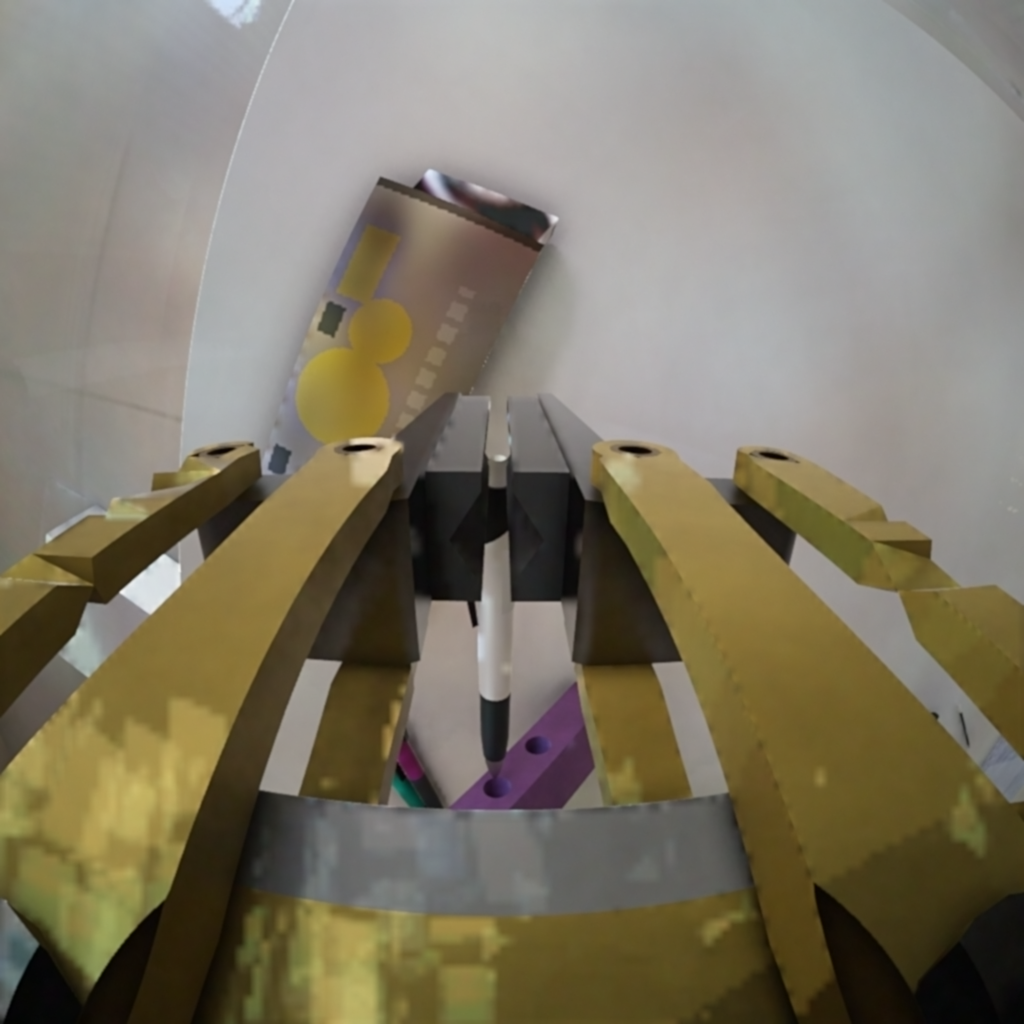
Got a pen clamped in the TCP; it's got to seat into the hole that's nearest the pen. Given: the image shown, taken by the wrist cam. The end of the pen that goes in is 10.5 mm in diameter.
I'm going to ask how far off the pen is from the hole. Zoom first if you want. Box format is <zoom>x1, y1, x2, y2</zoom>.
<zoom>420, 700, 550, 830</zoom>
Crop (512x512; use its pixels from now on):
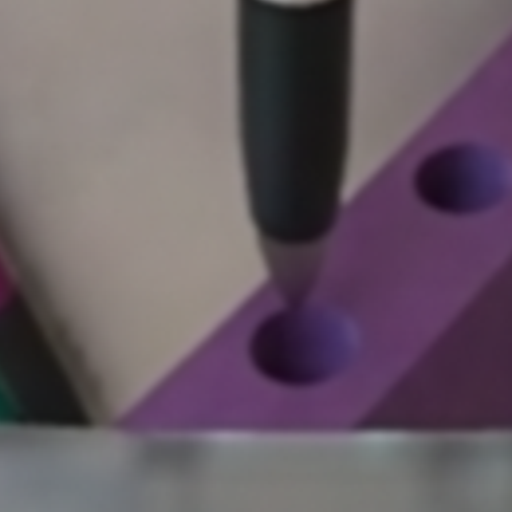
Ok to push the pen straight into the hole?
Not yet. Tilt the pen's back end 6° left and 8° away from the camera, pivoting on its leading end. Then guide it straight in.
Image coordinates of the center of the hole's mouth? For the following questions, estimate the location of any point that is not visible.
(303, 344)
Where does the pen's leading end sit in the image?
(294, 304)
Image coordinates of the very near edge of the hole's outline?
(311, 386)
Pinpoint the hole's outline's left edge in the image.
(247, 353)
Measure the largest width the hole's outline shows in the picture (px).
111 px
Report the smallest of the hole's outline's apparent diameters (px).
81 px
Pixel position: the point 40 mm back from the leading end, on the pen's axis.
(295, 67)
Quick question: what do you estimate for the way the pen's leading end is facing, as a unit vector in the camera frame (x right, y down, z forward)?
[-0.03, 0.89, 0.45]
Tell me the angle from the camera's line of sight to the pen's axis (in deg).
34°
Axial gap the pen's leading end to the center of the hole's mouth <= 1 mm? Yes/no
no
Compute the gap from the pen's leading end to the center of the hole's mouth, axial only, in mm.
7 mm
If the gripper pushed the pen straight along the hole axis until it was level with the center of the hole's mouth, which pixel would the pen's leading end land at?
(301, 344)
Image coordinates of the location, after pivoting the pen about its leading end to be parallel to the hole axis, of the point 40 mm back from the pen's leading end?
(244, 33)
